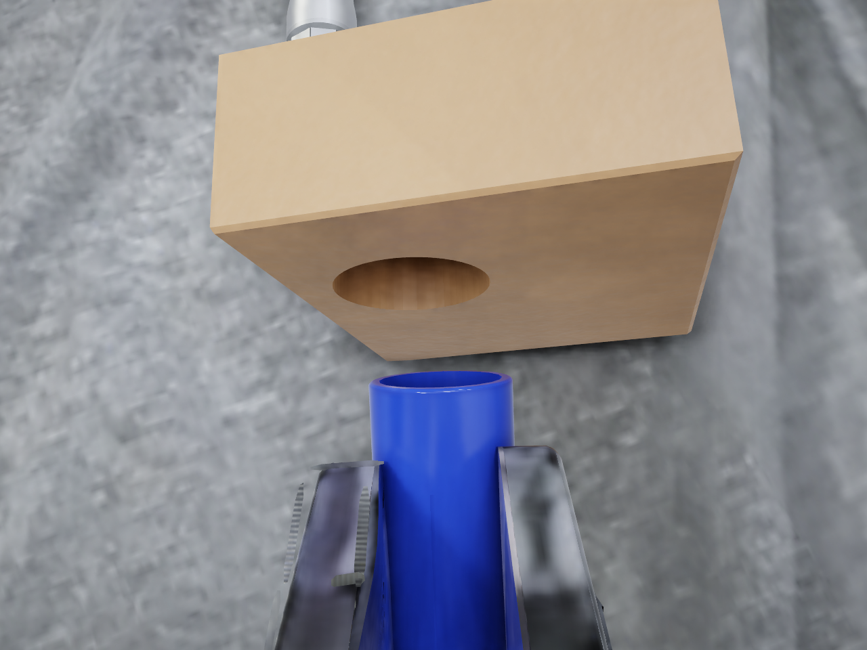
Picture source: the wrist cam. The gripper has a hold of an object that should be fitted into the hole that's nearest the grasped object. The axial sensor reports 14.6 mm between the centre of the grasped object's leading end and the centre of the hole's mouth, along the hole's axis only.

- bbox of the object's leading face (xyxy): [368, 369, 512, 389]
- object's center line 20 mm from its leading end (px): (446, 545)
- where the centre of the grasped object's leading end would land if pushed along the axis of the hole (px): (436, 262)
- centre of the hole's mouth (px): (411, 286)

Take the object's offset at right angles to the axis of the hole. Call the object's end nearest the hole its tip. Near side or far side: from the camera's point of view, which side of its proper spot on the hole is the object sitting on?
Near side
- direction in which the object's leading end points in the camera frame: [-0.04, -1.00, -0.06]

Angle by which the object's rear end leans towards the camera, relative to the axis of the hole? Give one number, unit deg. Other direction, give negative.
-20

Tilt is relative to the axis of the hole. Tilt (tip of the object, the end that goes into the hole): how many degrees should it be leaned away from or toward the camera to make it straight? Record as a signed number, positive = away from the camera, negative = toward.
20°
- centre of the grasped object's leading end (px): (440, 378)
